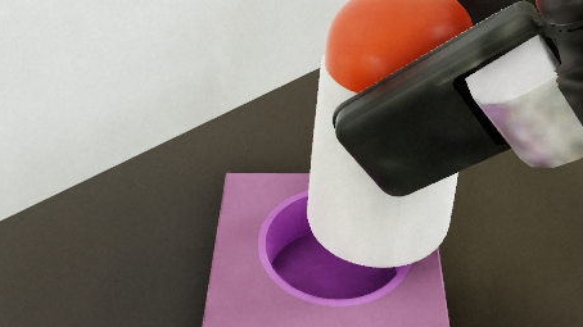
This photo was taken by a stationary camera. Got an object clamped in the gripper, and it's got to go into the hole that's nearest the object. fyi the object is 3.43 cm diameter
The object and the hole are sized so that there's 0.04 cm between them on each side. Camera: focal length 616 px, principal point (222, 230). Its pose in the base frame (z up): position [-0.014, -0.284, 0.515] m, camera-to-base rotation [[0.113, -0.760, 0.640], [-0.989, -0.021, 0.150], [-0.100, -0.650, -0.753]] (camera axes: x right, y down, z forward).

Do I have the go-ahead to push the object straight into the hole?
Not yet. Swing the object's back end 3 deg to the near side, pivoting on its leading end. Move the object 10 mm left and 6 mm to the near side. Then guide it straight in.

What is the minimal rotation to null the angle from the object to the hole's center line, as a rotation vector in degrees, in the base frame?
[0, -3, 0]

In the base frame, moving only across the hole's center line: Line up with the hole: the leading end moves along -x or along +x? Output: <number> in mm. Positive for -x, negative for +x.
5

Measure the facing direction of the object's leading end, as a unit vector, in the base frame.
[-0.05, 0.00, -1.00]
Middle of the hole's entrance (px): (334, 242)
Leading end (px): (376, 219)
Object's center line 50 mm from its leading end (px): (398, 38)
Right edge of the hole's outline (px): (406, 249)
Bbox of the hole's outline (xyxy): [265, 192, 405, 299]
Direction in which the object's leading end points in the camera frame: [0.09, 0.69, 0.72]
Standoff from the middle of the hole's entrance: 3 mm
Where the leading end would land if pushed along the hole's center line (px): (374, 228)
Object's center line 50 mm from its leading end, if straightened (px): (399, 46)
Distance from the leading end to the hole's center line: 11 mm
